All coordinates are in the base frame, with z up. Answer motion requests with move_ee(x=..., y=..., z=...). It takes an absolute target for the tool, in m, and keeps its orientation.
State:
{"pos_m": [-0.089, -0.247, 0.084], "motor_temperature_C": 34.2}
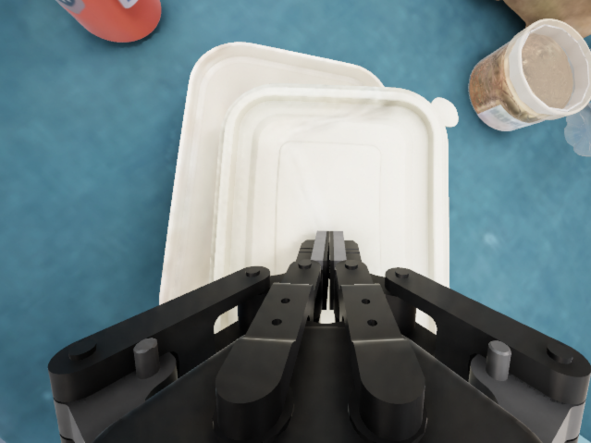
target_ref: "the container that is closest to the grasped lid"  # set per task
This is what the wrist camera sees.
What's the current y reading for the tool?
-0.247 m
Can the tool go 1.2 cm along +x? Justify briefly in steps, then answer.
Now at [-0.089, -0.247, 0.084]
Move by [0.012, 0.000, 0.000]
x: -0.089 + 0.012 = -0.077
y: -0.247 + 0.000 = -0.247
z: 0.084 + 0.000 = 0.084
Answer: move_ee(x=-0.077, y=-0.247, z=0.084)
